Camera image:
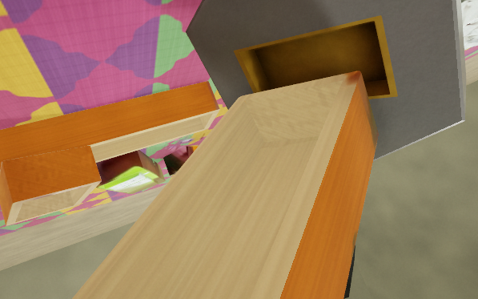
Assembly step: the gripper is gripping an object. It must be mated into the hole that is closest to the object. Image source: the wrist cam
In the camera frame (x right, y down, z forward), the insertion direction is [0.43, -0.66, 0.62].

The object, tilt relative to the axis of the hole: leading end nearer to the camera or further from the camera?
Further
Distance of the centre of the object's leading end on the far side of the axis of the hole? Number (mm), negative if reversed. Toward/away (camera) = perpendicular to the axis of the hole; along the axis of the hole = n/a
21.9
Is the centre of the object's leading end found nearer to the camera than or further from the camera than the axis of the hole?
Further
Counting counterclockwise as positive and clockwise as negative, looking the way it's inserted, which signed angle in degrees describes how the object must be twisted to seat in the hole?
-2.3°
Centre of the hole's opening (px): (309,71)
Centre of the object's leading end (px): (304,112)
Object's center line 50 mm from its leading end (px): (275,169)
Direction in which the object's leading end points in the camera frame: [0.40, -0.60, 0.69]
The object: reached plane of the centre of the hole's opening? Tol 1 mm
No
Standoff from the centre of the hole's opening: 7.5 mm
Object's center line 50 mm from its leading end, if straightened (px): (272,174)
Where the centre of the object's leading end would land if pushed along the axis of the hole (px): (308,105)
